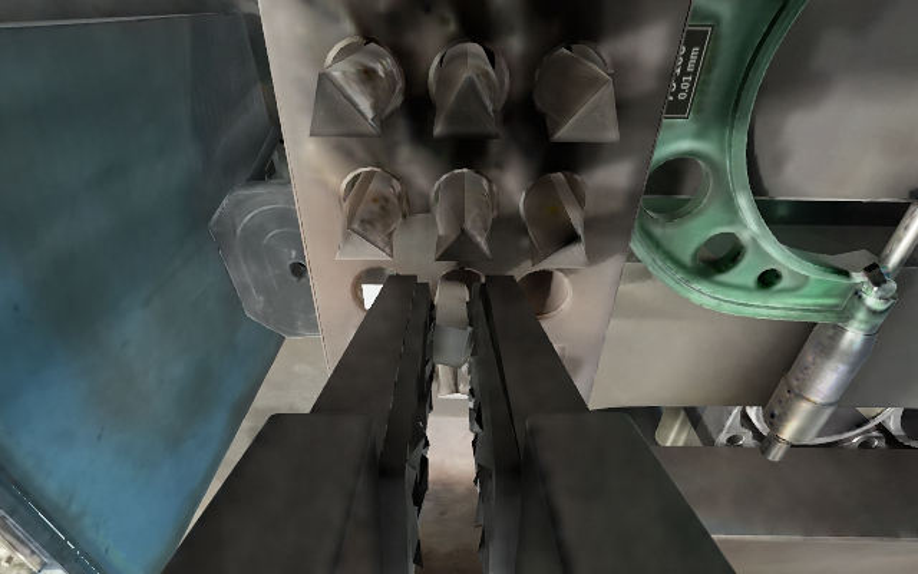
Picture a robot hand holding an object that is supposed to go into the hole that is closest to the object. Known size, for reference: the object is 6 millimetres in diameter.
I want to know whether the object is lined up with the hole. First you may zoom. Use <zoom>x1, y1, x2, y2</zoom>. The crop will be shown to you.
<zoom>300, 180, 560, 440</zoom>
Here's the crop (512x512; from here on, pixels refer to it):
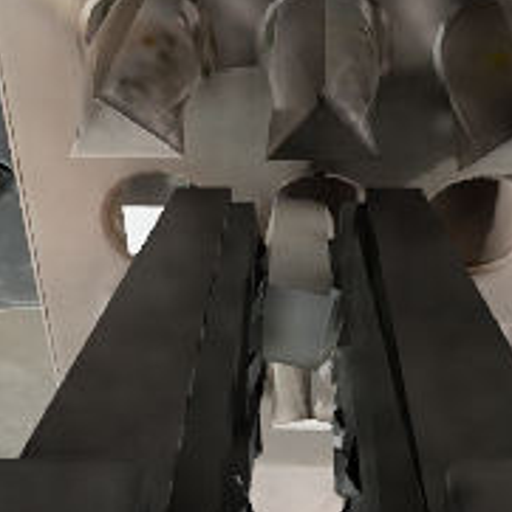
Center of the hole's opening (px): [318, 225]
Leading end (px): [298, 225]
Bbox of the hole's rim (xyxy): [263, 177, 373, 269]
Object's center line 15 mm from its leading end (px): [298, 275]
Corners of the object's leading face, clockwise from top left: [276, 191], [334, 204], [320, 258], [263, 246]
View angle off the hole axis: 34 degrees
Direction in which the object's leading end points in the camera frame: [-0.02, -0.27, 0.96]
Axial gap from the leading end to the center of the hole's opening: 3.6 mm
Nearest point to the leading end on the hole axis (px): [318, 244]
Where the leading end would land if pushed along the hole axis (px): [299, 207]
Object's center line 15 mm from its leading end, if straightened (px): [295, 319]

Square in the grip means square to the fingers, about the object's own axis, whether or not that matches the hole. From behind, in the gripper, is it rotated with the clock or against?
with

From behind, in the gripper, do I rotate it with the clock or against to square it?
against

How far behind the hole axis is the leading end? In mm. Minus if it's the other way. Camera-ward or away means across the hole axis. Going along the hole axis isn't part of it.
-2.3

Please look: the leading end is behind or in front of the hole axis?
In front

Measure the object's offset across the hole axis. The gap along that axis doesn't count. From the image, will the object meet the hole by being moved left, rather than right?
No

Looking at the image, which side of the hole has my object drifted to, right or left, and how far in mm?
Left, 2.1 mm

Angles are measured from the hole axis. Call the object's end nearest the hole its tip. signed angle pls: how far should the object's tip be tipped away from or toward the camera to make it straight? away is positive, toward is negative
-17°
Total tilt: 17 degrees
